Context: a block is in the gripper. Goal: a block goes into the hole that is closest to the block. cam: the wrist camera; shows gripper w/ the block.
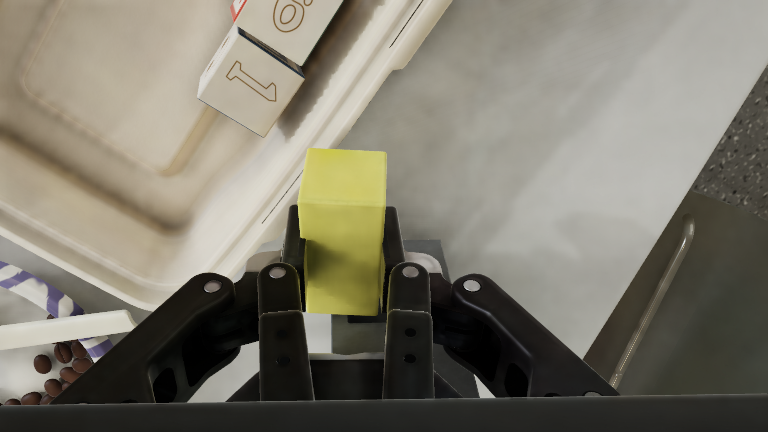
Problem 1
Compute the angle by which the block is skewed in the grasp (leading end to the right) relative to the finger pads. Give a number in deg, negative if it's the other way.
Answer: +2
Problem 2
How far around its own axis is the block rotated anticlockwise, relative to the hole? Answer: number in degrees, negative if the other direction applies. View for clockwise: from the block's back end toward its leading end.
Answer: -5
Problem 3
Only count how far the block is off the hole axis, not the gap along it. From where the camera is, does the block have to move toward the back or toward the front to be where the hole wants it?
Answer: front
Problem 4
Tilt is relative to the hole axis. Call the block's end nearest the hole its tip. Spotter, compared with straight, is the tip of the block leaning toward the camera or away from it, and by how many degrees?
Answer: Away from the camera, 7°
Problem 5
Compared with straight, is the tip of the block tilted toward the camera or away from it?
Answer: The tip is tilted 7° away from the camera.
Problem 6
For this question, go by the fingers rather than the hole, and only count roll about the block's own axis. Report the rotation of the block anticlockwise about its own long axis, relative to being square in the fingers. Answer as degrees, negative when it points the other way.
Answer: -5
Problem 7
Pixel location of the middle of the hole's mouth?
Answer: [382, 295]
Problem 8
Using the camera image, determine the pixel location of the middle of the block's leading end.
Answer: [344, 287]
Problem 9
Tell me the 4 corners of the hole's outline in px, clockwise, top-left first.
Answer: [345, 271], [413, 270], [422, 321], [347, 323]
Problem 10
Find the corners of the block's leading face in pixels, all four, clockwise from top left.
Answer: [314, 259], [379, 262], [377, 317], [306, 314]
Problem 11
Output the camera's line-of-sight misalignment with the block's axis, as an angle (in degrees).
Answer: 38
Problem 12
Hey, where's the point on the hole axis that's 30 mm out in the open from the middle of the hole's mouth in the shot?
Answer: [386, 239]
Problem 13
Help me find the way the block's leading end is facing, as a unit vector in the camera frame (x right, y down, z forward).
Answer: [-0.05, 0.71, 0.70]
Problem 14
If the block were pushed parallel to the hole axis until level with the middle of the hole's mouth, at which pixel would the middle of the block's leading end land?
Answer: [344, 291]
